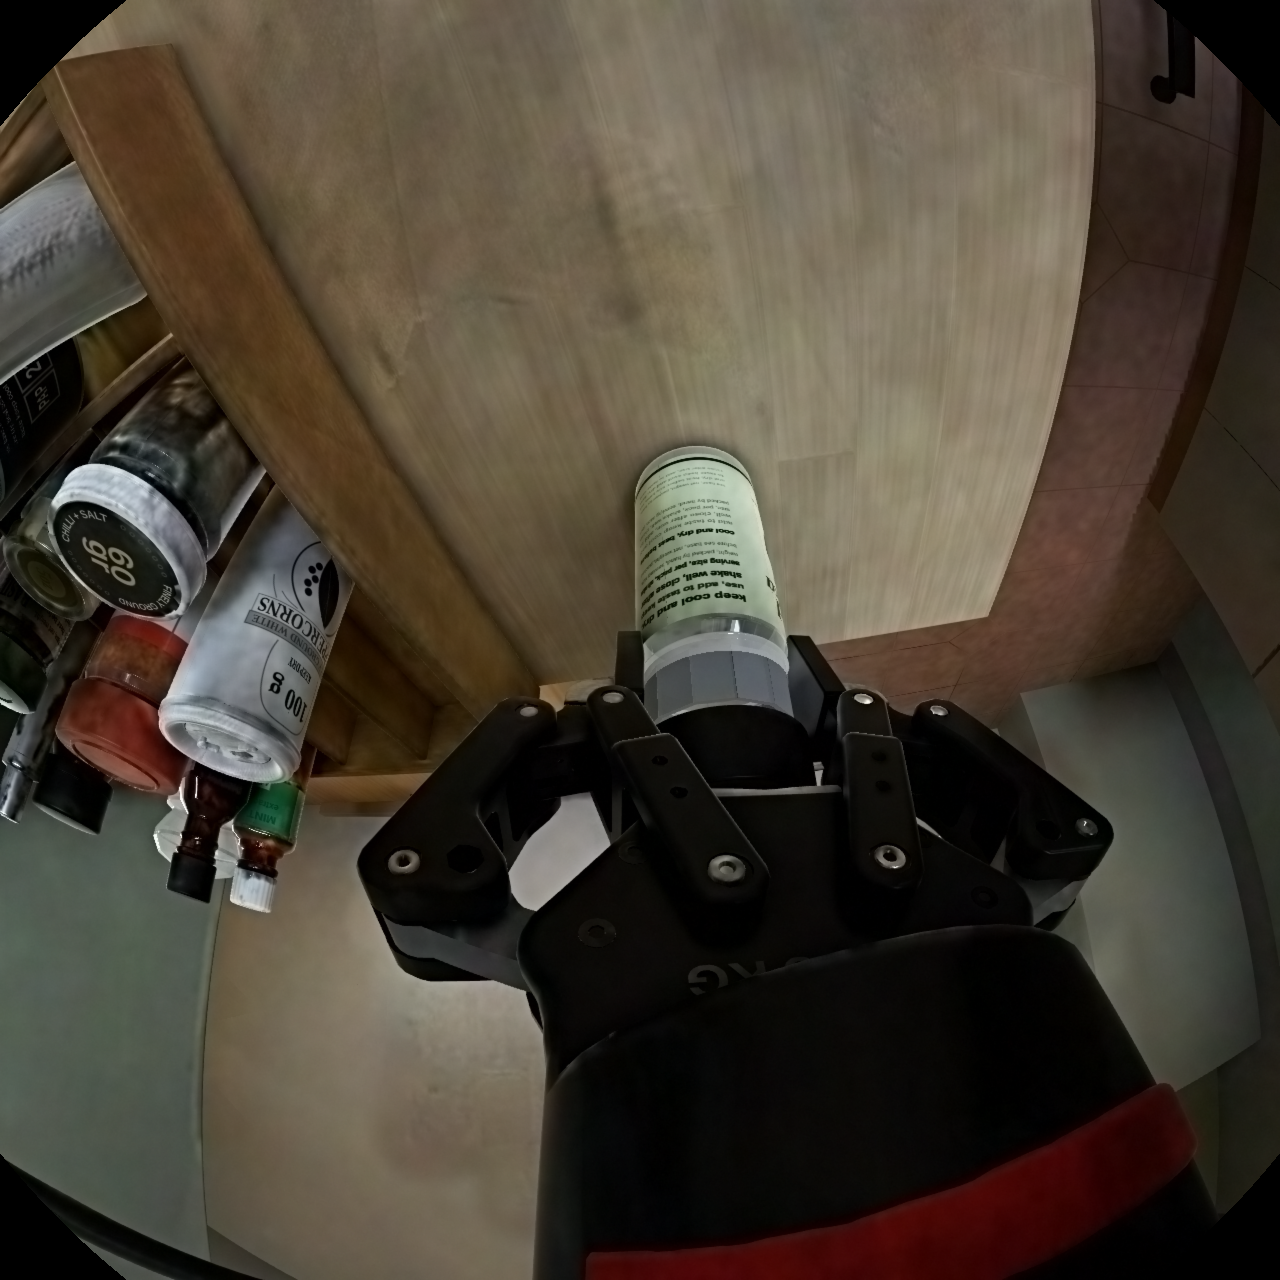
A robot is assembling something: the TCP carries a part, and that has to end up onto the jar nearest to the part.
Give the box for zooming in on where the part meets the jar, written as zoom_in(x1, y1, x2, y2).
zoom_in(610, 620, 870, 880)
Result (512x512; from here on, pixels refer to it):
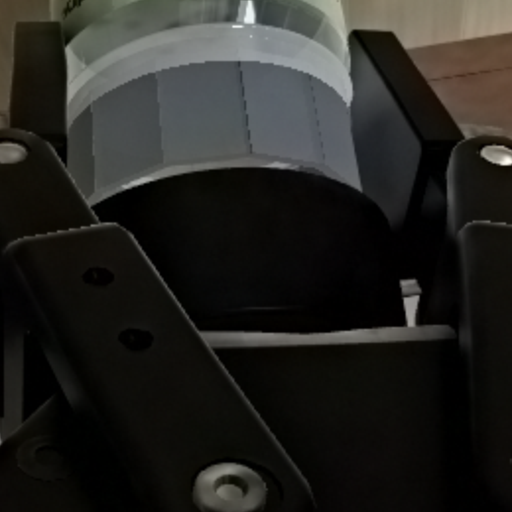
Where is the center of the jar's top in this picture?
[217, 227]
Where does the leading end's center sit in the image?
[218, 262]
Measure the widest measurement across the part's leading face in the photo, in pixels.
348
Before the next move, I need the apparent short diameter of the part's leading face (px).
168
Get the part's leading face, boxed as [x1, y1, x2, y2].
[44, 165, 390, 337]
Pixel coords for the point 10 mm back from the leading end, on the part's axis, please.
[224, 327]
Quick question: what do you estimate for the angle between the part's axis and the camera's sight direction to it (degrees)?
62
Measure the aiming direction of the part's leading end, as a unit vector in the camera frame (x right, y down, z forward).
[-0.01, -0.76, 0.65]
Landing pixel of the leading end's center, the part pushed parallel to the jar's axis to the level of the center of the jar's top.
[214, 221]
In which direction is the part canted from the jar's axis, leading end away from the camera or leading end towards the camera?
Away
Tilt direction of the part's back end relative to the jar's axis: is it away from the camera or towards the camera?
Towards
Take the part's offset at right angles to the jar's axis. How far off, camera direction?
2.0 mm too close to the camera.
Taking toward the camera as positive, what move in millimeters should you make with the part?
-2.0 mm
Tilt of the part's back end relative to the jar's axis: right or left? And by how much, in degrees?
0 deg
